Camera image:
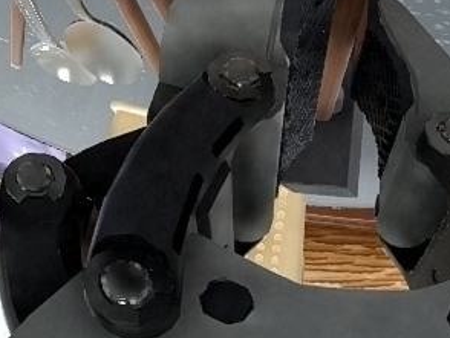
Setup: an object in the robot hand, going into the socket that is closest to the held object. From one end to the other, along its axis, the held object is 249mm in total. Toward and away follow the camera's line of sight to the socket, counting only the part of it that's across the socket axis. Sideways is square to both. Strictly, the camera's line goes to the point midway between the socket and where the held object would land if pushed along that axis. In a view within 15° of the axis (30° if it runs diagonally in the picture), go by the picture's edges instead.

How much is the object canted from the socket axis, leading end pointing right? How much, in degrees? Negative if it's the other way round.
-16
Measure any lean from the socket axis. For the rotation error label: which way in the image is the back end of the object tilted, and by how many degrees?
Right, 16°
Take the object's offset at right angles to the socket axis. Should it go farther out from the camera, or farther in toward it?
Farther out from the camera, 4 mm.
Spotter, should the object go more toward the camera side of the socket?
No
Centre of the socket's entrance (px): (327, 98)
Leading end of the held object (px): (320, 110)
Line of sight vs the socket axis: 21°
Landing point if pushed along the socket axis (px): (322, 114)
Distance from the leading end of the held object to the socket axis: 6 mm
